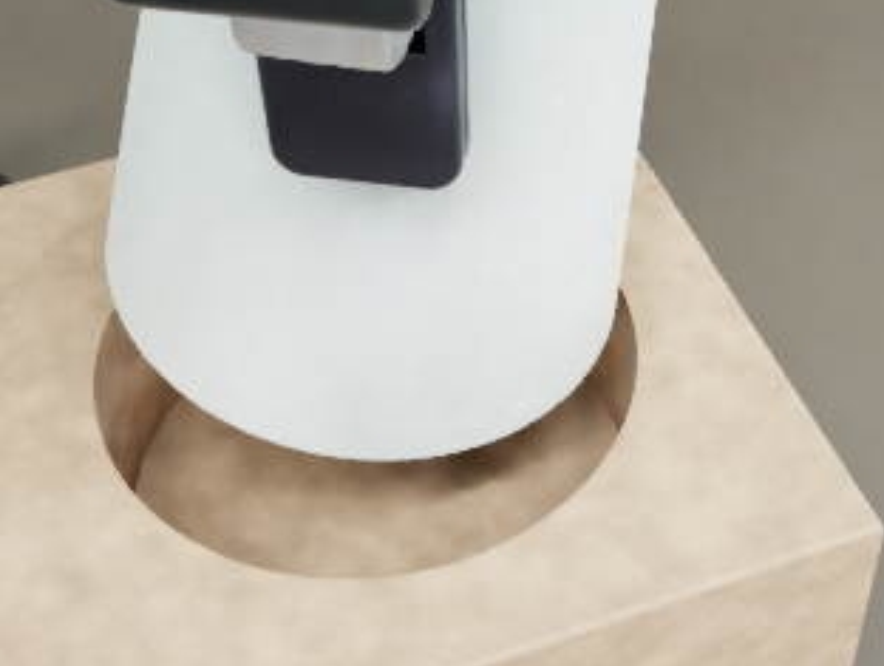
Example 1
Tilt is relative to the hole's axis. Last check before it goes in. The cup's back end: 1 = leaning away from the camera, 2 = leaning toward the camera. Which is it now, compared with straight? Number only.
2
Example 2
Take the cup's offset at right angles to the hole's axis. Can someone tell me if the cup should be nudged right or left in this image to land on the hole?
It should be nudged left.
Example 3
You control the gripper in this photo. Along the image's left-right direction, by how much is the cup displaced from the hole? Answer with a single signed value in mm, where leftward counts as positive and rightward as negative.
-1.6 mm
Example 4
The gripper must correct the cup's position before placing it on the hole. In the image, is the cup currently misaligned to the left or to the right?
To the right
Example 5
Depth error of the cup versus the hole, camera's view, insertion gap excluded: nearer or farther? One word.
farther
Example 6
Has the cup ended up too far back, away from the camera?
Yes
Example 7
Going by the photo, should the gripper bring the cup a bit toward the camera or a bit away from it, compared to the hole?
A bit toward the camera, 12.8 mm.
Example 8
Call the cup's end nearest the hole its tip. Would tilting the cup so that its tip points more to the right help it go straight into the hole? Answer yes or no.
yes
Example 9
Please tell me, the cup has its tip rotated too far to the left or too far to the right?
Too far to the left.
